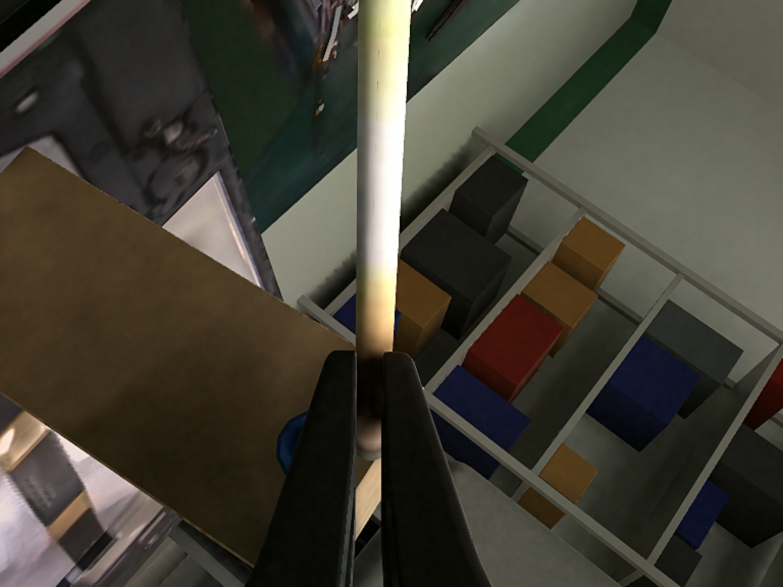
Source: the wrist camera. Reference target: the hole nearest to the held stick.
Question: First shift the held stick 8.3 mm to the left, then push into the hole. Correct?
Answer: No. Tilt the held stick's tail end 23.9° toward the bottom of the picture, pivoting on its leading end. Then make that move, and slide it straight in.
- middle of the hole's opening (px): (314, 447)
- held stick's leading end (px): (370, 446)
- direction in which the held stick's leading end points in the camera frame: [-0.03, 0.72, 0.69]

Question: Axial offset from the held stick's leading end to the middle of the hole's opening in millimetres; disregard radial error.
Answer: Unclear when looking along the axis: roughly 0 to 10 mm. A look from the side would help.
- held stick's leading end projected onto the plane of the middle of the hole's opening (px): (371, 452)
